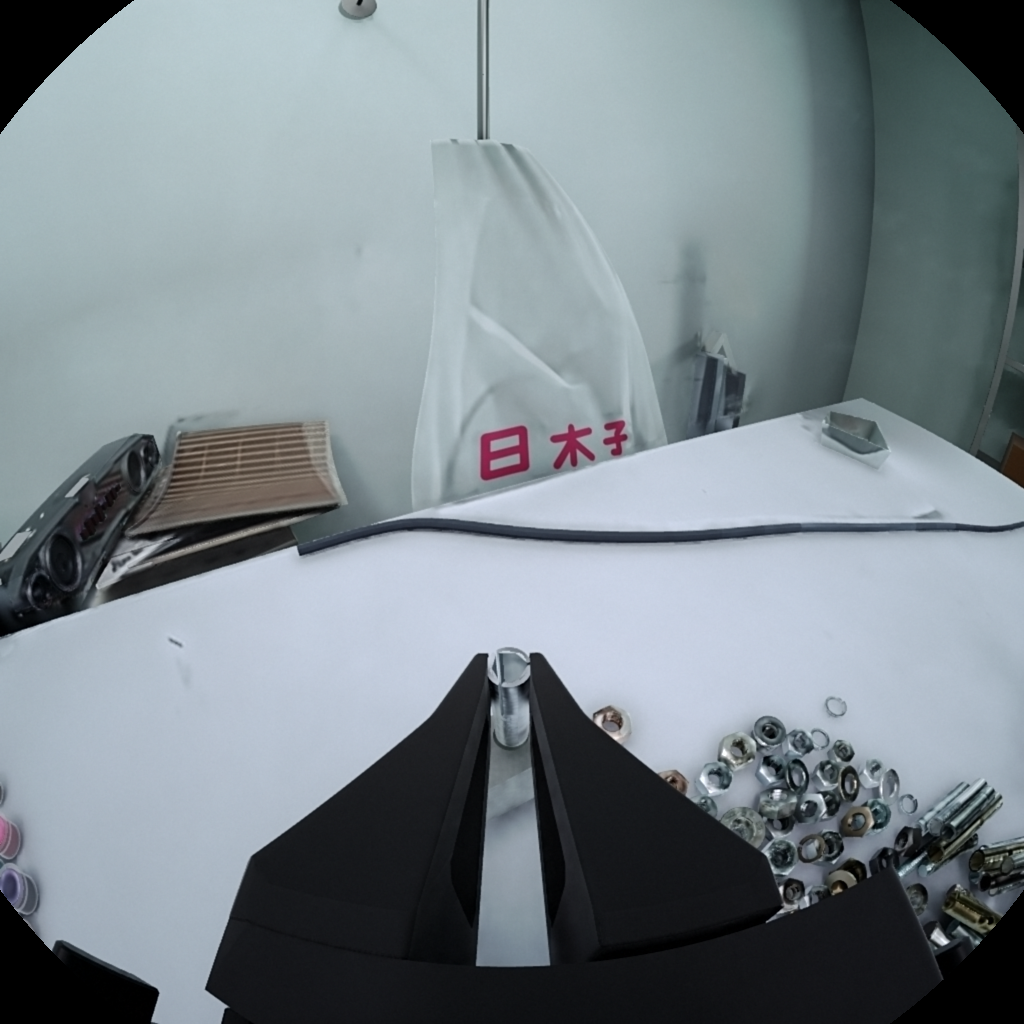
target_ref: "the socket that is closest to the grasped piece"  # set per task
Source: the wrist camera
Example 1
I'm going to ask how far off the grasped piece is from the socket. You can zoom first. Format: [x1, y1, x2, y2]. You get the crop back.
[460, 650, 600, 790]
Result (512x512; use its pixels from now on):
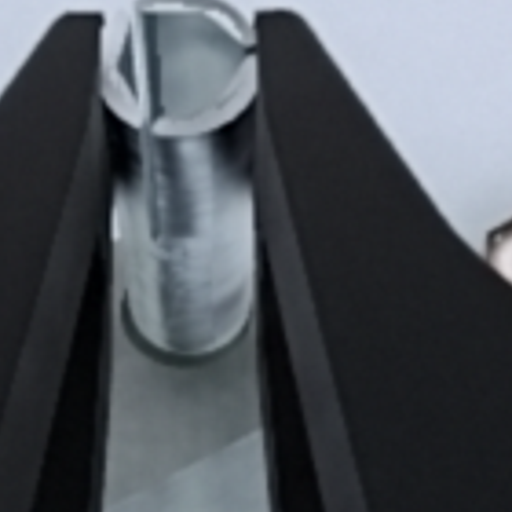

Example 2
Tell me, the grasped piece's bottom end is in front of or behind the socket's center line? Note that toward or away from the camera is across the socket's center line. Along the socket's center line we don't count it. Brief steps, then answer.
Bottom at [190, 298], socket at [185, 311]
Gap along the axis ≈ 7.5 mm
Pushed straight in, it lands at [190, 335]
Its miss has a component of 24.5 px toward the viewer
Scale that way ≈ 9.43 px/mm
Offset = 24.5 / 9.43 = 2.6 mm
=> in front

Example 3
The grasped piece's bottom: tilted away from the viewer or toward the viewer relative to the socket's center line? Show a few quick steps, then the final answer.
If it were straight, the grasped piece would be seen about 28° from end-on
It's seen about 19° from end-on
Its tail end leans 28 - 19 = 9° toward the viewer, so its bottom points away from the viewer
=> away

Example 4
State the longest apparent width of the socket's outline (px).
130 px

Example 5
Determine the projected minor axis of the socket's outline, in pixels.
110 px

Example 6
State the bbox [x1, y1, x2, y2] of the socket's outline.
[120, 257, 250, 367]

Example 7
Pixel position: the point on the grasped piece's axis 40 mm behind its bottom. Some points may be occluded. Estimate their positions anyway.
[180, 107]

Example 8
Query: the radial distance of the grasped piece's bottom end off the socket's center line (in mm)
2.6 mm
